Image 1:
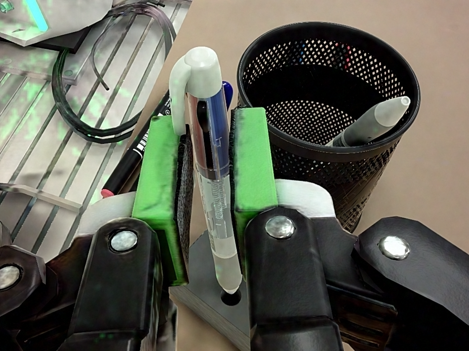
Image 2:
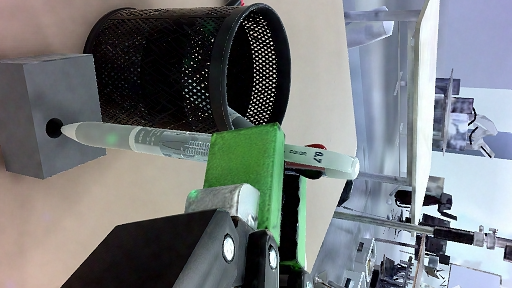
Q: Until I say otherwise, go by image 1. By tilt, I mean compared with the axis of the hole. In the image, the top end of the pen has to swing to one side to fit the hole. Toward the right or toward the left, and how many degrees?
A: Toward the right, 4°
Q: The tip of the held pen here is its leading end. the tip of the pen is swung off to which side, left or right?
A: right
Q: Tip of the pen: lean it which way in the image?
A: Left
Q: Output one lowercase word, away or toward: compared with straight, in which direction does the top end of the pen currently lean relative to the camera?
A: toward
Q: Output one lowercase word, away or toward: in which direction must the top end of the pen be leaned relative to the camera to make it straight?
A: away
